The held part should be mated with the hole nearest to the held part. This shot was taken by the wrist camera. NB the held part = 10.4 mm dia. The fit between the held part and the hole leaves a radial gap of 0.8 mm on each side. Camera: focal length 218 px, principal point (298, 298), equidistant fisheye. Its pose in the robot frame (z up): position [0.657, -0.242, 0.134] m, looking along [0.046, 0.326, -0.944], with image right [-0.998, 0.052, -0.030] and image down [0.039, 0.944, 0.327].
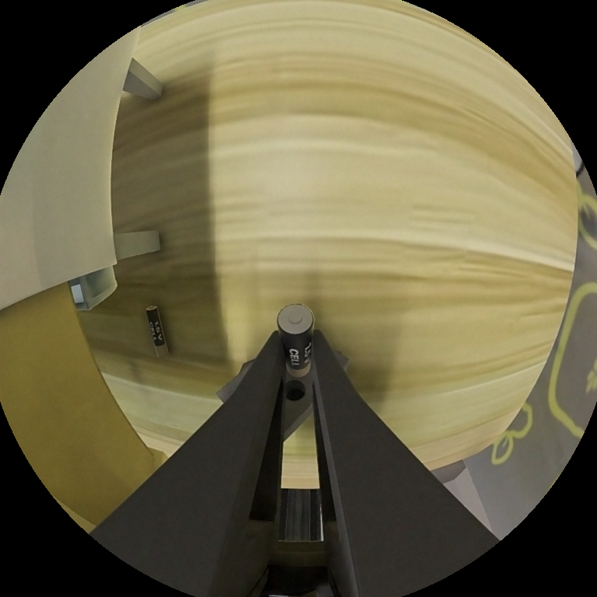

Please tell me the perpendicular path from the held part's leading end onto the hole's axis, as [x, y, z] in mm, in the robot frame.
[3.5, 1.6, 3.4]
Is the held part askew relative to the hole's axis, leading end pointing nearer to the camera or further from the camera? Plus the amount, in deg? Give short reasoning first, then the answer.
If it were straight, the held part would be seen about 28° from end-on
It's seen about 17° from end-on
Its rear end leans 28 - 17 = 11° nearer to the camera, so its leading end points further from the camera
Answer: 11 degrees further
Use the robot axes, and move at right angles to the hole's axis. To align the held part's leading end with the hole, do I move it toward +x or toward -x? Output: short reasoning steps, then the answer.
Move to the right ≈ -4.0 mm, along [-0.99, -0.07, -0.15]
Move further from the camera ≈ -3.1 mm, along [0.16, -0.42, -0.89]
x: -4.0 × -0.99 + -3.1 × 0.16 = 3.5 mm
Answer: +x
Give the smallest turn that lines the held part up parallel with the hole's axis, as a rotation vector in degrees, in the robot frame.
[10, 1, 2]
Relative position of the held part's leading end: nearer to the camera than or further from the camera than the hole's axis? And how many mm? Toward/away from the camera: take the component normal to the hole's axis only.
3.1 mm further
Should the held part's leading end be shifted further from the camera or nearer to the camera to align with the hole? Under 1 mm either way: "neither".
Nearer
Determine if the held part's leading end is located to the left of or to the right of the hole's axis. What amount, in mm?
4.0 mm right
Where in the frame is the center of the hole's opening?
(294, 390)
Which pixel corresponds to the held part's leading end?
(298, 366)
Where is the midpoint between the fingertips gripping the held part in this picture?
(297, 341)
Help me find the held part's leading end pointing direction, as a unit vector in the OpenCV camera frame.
[0.02, 0.58, 0.82]
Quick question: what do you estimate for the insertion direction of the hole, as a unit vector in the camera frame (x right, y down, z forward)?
[0.06, 0.71, 0.70]
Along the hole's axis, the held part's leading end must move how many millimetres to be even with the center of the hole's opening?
20.2 mm
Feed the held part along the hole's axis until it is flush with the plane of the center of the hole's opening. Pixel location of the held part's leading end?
(300, 383)
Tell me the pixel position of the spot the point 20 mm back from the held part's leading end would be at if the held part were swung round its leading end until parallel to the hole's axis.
(295, 341)
